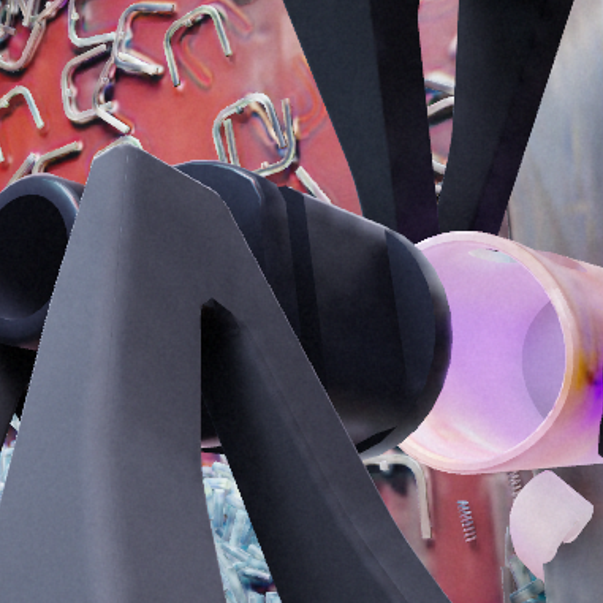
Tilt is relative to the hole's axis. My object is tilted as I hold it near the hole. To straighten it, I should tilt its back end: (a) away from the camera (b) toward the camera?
b
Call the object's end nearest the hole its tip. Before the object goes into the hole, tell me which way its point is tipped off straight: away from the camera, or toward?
Toward
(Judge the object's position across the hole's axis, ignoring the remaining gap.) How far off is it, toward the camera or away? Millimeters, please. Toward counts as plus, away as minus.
-2.2 mm
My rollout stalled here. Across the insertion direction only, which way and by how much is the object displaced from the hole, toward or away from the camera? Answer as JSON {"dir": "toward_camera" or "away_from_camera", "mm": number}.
{"dir": "away_from_camera", "mm": 2.2}
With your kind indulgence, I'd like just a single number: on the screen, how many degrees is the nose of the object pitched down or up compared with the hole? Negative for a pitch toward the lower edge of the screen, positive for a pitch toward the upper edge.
-4°
